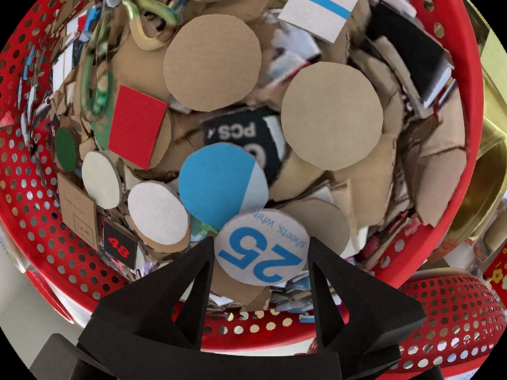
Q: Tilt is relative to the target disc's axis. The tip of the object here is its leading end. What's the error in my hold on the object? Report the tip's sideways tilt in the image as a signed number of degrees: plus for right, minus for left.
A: -6°

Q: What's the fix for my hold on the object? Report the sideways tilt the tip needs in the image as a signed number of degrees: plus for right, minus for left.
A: 6°

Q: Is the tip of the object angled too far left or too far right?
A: Too far left

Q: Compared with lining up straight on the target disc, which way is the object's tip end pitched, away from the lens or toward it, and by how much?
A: Away from the lens, 5°

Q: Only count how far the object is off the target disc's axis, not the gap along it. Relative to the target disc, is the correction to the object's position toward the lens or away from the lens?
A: Toward the lens

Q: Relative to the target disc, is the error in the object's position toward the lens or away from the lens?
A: Away from the lens

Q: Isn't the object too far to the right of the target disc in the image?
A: No

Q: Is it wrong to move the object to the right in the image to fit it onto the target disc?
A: No
